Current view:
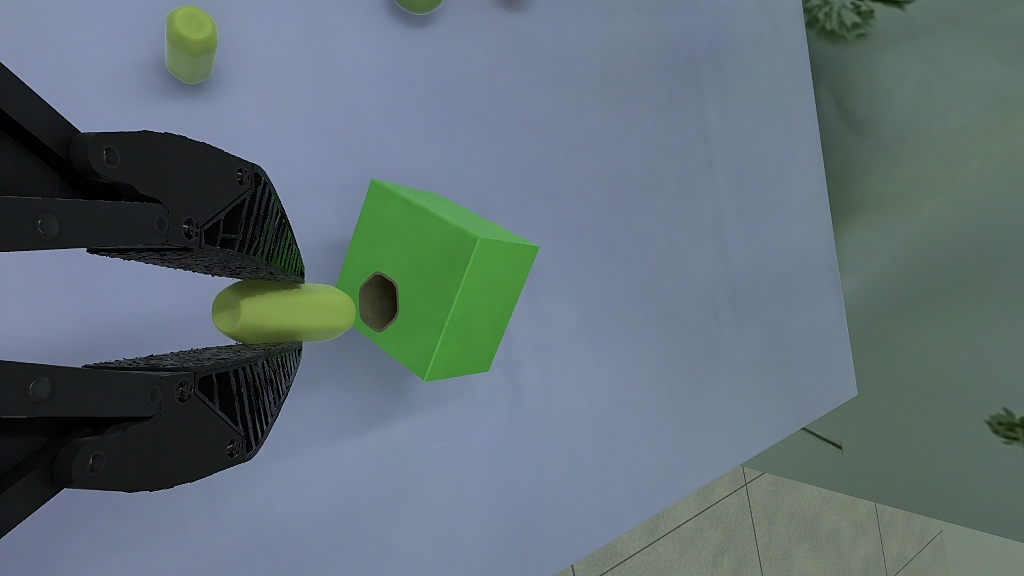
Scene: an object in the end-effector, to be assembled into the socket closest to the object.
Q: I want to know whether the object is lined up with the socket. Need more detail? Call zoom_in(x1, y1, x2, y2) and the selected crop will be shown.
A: zoom_in(120, 160, 490, 530)
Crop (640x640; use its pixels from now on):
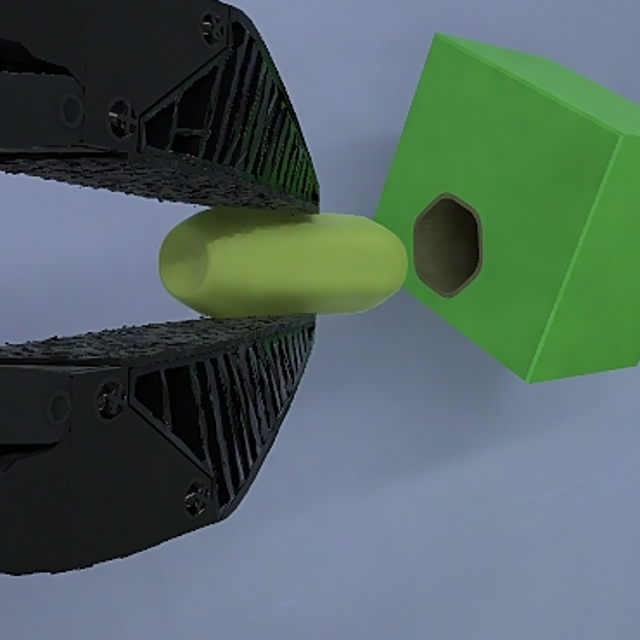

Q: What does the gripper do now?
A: Swing the object's rear end 10.3 deg away from the camera, pivoting on its leading end. Shift the object 4.4 mm up in the image and 7.3 mm away from the camera. Then guide it straight in.
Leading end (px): (384, 264)
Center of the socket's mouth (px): (447, 245)
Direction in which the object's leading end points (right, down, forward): [0.40, 0.05, 0.92]
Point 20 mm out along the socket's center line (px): (381, 245)
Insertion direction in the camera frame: [0.56, 0.02, 0.83]
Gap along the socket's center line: 25.3 mm
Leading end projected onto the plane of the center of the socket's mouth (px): (468, 263)
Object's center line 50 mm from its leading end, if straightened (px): (162, 268)
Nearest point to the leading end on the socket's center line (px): (362, 245)
